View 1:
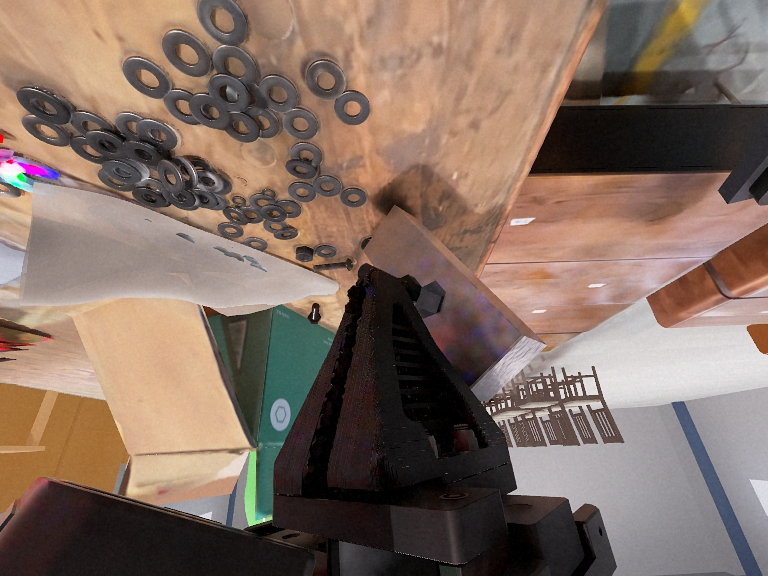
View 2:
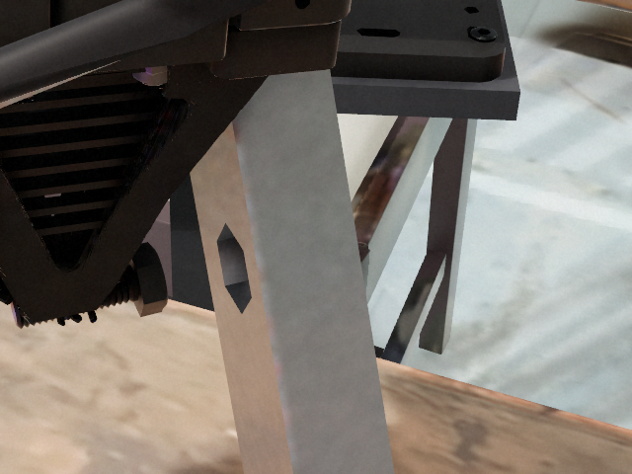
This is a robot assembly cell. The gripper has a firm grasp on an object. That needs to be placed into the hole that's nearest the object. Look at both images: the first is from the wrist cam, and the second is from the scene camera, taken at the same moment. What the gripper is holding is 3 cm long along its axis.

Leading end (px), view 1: (410,292)
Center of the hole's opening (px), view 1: (429,299)
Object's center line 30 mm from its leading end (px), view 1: (362,271)
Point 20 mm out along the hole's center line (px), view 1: (402,288)
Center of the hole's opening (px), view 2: (233,268)
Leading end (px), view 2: (158,276)
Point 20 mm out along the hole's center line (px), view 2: (142,290)
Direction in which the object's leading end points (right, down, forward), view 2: [0.92, -0.22, 0.31]
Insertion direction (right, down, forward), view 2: [0.91, -0.21, 0.34]
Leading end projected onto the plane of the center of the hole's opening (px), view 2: (231,259)
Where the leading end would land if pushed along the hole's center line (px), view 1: (432,301)
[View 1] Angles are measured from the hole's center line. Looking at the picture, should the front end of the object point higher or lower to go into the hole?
higher
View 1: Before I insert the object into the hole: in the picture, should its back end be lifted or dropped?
Dropped
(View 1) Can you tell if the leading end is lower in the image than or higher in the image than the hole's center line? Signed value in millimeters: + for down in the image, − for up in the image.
0
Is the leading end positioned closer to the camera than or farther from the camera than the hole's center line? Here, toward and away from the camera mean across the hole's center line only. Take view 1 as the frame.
Closer
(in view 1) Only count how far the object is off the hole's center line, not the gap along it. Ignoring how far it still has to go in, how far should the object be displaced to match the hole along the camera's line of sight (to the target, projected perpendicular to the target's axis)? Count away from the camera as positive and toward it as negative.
+2 mm
